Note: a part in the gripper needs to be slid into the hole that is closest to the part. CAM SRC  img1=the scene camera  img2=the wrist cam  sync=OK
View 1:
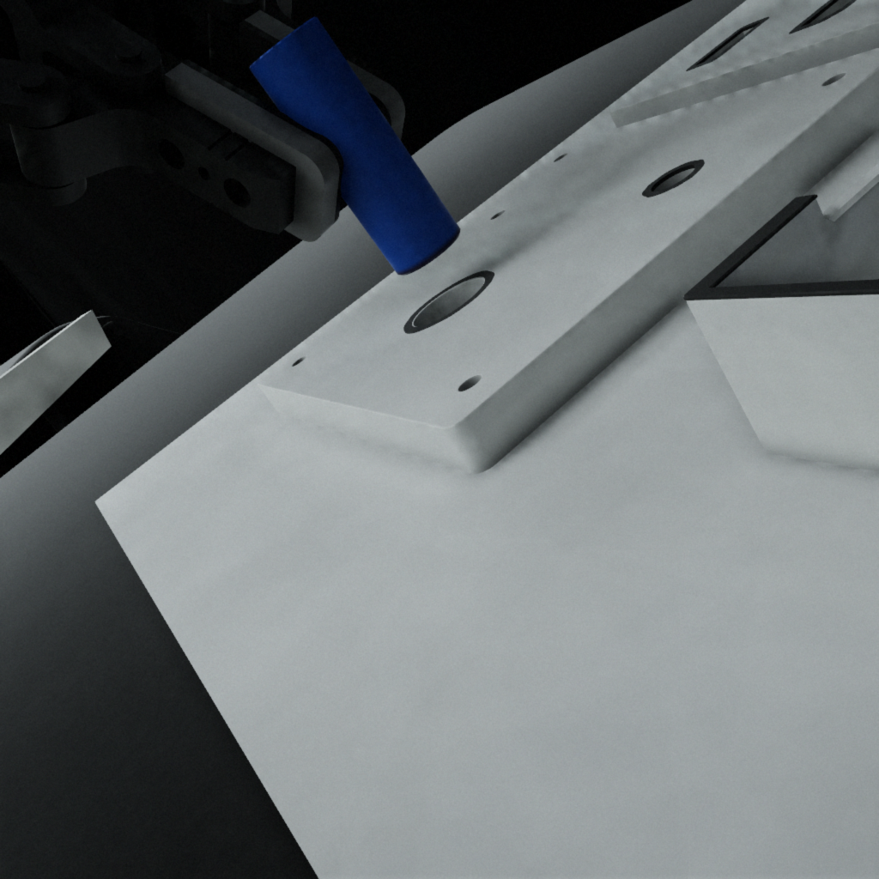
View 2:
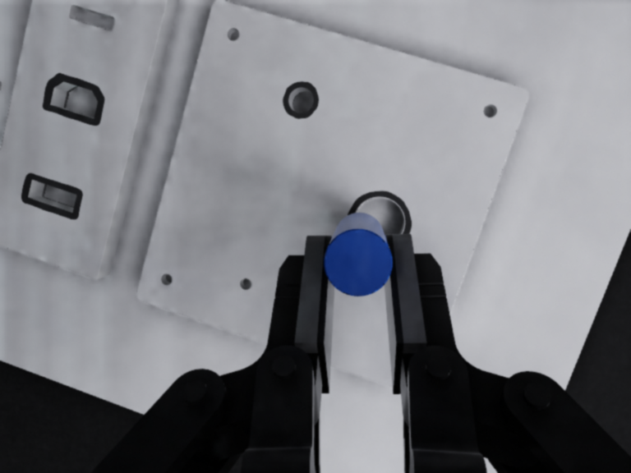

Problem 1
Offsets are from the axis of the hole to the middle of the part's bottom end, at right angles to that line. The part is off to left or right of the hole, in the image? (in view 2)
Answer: Left
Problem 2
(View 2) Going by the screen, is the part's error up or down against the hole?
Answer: The error is down on the screen.
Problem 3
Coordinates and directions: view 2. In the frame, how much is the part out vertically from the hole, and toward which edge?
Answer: 4 mm, toward the bottom edge
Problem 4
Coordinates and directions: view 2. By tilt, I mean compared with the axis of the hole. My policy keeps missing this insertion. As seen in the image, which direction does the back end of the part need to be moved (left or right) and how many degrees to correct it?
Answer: Left, 3 degrees
